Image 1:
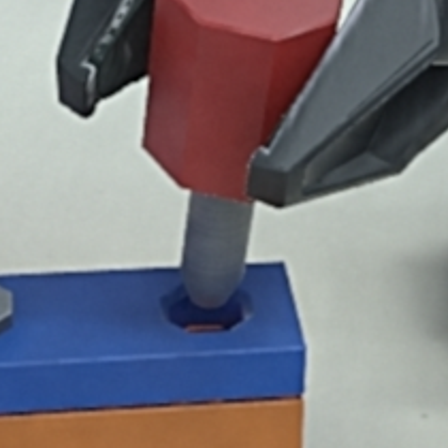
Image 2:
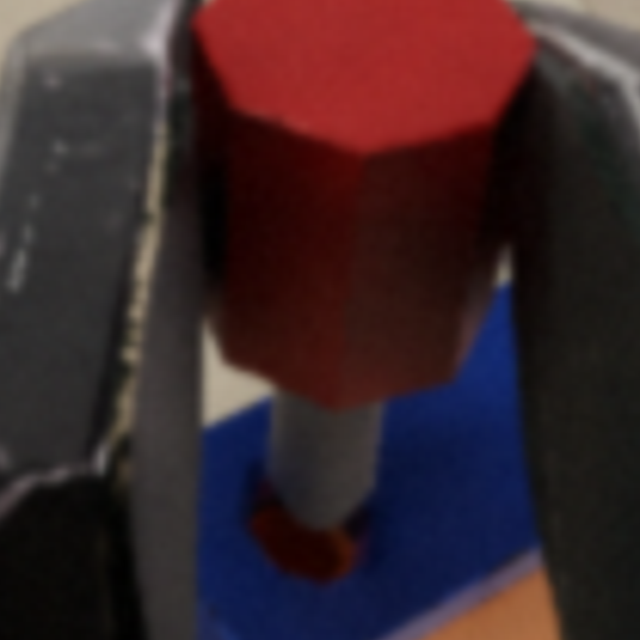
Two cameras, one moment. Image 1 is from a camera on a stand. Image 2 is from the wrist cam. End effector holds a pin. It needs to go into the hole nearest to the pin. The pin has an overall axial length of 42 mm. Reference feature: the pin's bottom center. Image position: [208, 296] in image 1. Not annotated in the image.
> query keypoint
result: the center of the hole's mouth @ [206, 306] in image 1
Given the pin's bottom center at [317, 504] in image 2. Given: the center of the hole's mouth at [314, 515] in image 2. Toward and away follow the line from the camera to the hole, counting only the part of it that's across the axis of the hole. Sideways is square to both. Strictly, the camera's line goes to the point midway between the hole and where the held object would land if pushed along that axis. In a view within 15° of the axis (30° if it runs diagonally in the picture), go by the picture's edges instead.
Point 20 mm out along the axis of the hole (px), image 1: [206, 146]
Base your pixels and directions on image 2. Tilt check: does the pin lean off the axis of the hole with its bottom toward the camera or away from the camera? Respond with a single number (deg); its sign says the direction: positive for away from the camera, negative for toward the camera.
-2
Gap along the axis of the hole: 1.4 mm
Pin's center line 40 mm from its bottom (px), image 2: [361, 57]
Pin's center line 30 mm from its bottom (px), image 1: [239, 80]
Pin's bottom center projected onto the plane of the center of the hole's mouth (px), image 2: [312, 514]
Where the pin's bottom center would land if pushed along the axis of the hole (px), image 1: [208, 306]
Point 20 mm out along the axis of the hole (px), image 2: [397, 358]
